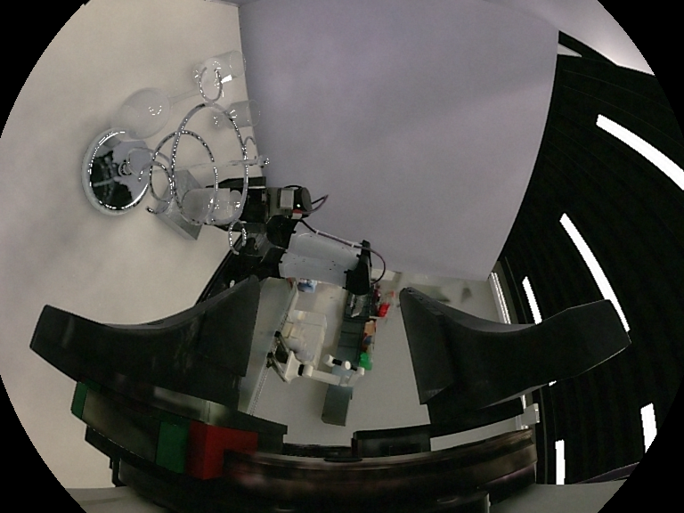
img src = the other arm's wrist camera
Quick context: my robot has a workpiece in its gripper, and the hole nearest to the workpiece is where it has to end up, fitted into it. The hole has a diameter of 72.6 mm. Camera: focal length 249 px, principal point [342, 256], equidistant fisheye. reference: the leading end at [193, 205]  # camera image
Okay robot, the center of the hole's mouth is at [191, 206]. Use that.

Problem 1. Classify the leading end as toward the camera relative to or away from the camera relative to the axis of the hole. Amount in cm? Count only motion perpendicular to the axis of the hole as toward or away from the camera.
Hard to tell from this view: somewhere between 1.50 cm toward and 0.10 cm toward. A closer look or another angle would help.

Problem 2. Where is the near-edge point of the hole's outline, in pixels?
[180, 206]

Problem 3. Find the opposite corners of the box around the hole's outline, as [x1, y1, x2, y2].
[180, 189, 202, 223]

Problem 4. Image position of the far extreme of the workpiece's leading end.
[203, 205]

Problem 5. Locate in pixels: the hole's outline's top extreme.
[192, 189]

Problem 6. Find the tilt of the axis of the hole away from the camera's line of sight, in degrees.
46

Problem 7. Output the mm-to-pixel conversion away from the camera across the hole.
0.3

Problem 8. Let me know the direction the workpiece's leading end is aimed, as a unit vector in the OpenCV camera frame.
[-0.98, -0.09, 0.16]

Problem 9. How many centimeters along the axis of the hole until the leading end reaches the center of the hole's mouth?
Can't tell exactly from this far: probably 0.00 to 1.90 cm. A closer look would help.

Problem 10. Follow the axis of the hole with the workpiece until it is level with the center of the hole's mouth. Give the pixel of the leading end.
[190, 205]
